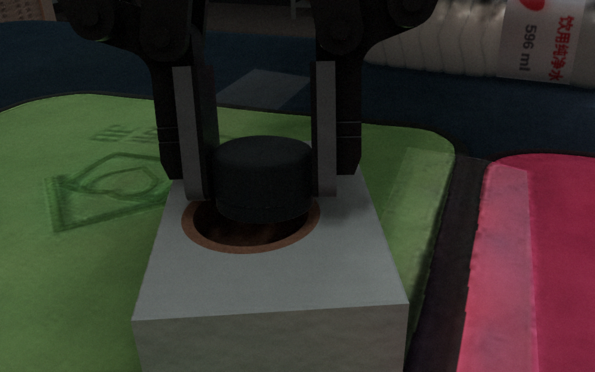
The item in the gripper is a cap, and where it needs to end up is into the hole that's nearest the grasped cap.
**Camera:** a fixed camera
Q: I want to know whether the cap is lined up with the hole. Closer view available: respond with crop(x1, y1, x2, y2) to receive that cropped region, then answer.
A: crop(110, 90, 370, 350)
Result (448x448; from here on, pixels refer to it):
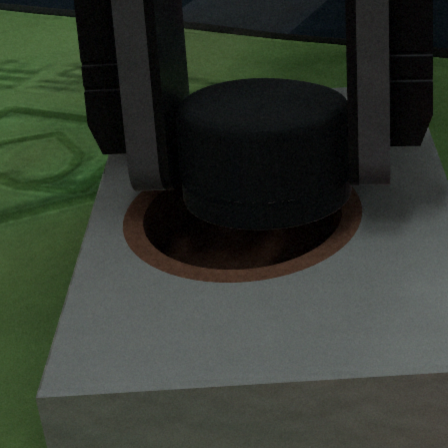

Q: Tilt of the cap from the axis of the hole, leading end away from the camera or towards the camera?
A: towards

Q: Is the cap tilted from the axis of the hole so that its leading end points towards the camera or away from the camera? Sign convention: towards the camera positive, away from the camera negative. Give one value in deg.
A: 7

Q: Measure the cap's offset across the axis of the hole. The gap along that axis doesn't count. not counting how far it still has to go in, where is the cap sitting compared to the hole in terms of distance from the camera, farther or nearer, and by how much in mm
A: nearer, 1 mm

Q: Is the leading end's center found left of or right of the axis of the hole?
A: right
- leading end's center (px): [268, 196]
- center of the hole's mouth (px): [243, 211]
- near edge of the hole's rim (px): [246, 269]
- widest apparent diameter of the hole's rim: 199 px
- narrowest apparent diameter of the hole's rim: 104 px
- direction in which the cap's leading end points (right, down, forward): [0.02, 0.93, 0.38]
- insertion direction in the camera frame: [0.03, 0.87, 0.48]
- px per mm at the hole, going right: 5.7
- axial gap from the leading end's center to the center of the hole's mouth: 0.004 m
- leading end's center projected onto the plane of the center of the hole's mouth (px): [269, 213]
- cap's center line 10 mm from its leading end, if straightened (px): [265, 145]
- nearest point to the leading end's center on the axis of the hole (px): [242, 194]
